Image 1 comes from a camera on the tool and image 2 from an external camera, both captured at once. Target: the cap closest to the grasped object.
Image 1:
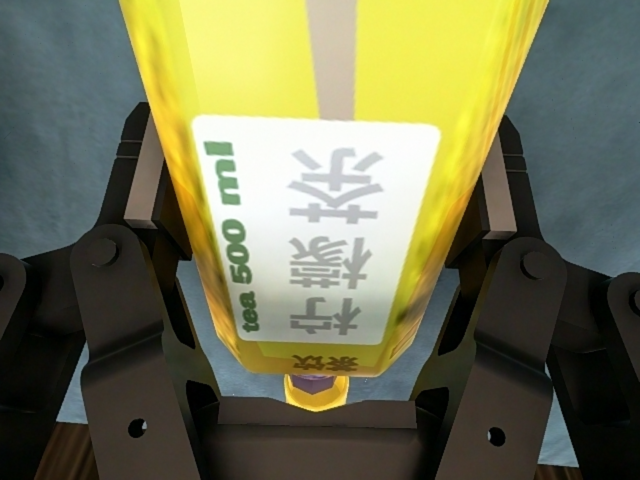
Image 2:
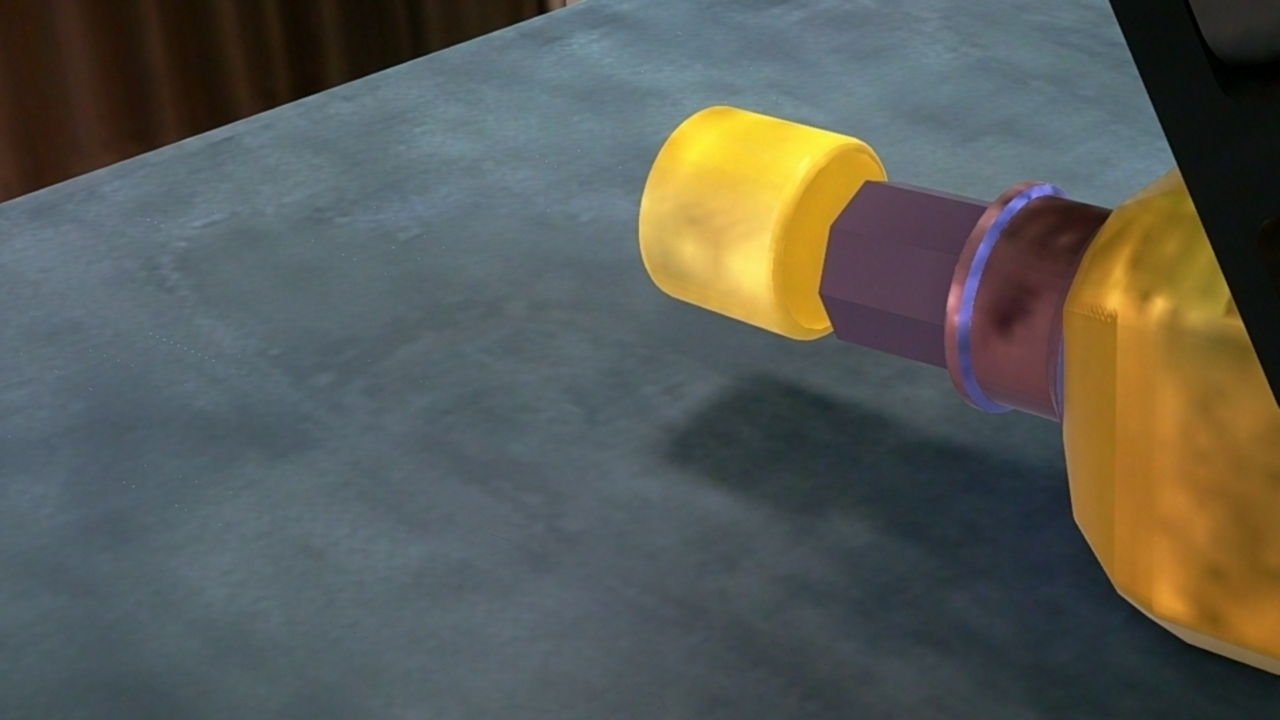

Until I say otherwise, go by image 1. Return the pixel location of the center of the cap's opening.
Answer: [316, 378]
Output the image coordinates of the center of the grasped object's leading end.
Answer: [313, 368]
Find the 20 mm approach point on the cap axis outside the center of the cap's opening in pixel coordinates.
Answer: [317, 355]
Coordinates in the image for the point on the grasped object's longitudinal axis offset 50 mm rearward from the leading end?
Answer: [316, 304]
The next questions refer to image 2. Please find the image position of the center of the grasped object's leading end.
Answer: [869, 259]
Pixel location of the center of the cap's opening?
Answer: [835, 241]
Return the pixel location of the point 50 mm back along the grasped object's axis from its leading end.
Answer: [1188, 344]
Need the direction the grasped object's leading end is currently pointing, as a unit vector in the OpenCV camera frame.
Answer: [-0.76, -0.24, 0.61]
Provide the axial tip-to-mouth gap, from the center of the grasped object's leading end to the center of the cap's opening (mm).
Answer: 4.5 mm
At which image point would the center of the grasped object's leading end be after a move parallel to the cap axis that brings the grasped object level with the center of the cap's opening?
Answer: [842, 252]
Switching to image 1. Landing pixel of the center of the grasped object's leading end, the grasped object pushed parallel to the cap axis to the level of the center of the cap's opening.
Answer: [313, 373]
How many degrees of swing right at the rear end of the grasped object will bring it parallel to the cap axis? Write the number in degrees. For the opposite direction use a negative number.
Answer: -1
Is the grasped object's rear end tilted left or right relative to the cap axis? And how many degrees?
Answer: right, 1°
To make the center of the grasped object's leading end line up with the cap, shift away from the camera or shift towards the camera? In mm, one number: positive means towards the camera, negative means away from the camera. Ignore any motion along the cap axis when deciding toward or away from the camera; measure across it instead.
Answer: 2.4
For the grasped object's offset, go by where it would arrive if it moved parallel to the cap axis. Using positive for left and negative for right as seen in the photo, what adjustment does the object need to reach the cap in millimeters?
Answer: -1.7 mm
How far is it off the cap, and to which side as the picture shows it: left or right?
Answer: 1.7 mm to the left
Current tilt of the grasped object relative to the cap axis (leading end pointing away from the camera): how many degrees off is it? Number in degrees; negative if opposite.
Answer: 2
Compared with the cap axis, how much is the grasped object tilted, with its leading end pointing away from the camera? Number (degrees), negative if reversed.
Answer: 2
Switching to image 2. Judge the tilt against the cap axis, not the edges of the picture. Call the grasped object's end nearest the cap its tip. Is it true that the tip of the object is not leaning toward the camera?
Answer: Yes
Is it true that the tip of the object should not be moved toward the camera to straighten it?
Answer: No
